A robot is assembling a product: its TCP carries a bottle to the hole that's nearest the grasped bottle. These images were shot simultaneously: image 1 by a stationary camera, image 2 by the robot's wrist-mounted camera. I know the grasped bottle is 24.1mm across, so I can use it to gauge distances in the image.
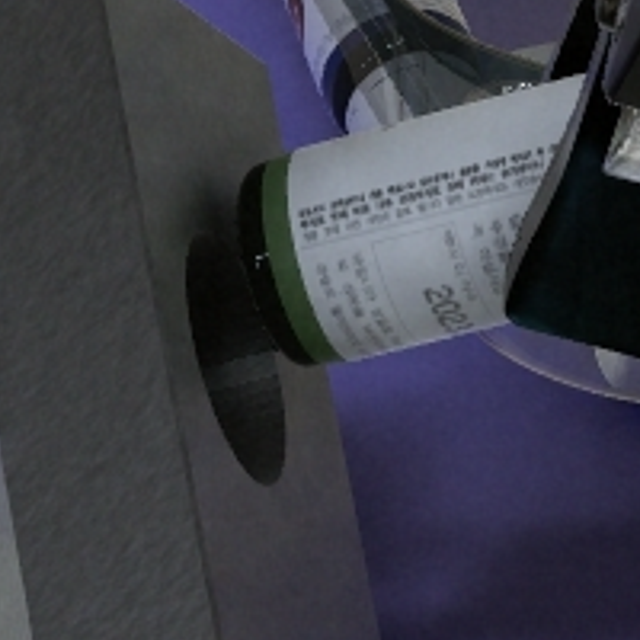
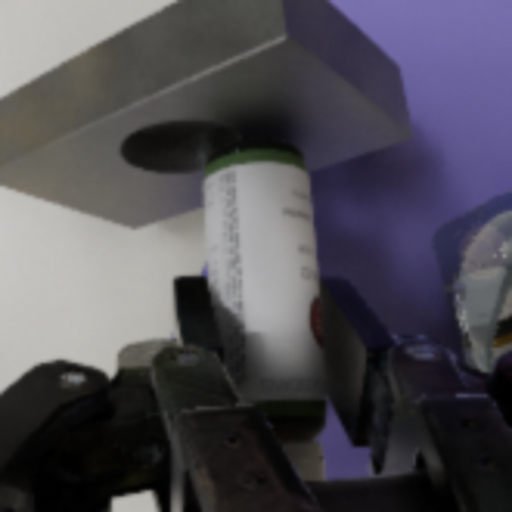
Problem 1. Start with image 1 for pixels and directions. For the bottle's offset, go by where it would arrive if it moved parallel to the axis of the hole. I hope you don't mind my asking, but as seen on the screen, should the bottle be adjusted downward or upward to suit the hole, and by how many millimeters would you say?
Downward, 8 mm
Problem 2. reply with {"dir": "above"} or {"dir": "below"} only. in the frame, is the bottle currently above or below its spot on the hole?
{"dir": "above"}
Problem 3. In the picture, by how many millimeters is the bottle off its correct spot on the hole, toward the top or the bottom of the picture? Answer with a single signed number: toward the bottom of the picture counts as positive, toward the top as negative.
-8 mm
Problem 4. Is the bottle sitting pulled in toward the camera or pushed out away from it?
Pushed out away from the camera, 14 mm.
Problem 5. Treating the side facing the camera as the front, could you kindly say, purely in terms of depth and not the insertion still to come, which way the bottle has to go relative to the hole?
Toward the front
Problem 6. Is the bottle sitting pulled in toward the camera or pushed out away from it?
Pushed out away from the camera, 14 mm.
